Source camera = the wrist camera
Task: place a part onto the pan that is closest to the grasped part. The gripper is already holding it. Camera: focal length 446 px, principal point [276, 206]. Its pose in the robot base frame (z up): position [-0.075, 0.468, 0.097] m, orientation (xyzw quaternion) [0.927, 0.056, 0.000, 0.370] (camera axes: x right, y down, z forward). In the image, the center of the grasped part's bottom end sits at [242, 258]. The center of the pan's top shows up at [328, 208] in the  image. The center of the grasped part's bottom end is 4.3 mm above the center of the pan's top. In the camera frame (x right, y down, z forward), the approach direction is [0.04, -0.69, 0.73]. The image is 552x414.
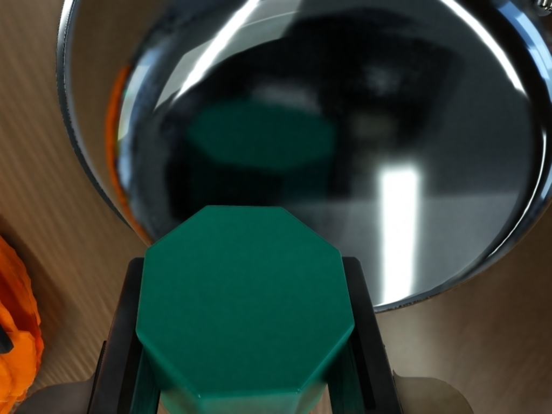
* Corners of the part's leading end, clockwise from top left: [199, 203], [289, 205], [274, 299], [207, 299]
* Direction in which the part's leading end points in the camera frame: [-0.04, -0.76, 0.65]
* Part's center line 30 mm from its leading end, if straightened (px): [227, 380]
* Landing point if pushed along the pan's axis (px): [244, 245]
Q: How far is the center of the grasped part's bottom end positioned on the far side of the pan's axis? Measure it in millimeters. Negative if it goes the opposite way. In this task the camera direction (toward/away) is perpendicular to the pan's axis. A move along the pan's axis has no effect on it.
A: 13.4
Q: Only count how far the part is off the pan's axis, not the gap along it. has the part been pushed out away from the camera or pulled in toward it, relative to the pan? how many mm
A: pushed out away from the camera, 13.4 mm
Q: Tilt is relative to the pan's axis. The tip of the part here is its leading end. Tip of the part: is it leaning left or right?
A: Left.
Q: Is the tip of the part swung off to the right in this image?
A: No.
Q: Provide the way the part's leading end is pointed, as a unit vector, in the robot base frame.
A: [-0.09, 0.10, -0.99]
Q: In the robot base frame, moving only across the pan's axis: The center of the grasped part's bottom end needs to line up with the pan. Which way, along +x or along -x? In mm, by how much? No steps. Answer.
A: +x, 18.0 mm
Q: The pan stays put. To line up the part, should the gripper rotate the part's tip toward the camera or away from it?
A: Rotate the tip 6° away from the camera.
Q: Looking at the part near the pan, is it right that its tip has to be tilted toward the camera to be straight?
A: No
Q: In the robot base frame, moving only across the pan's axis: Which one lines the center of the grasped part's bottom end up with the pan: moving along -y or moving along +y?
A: +y
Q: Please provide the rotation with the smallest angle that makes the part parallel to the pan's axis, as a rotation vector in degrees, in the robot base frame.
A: [-6, -5, 0]
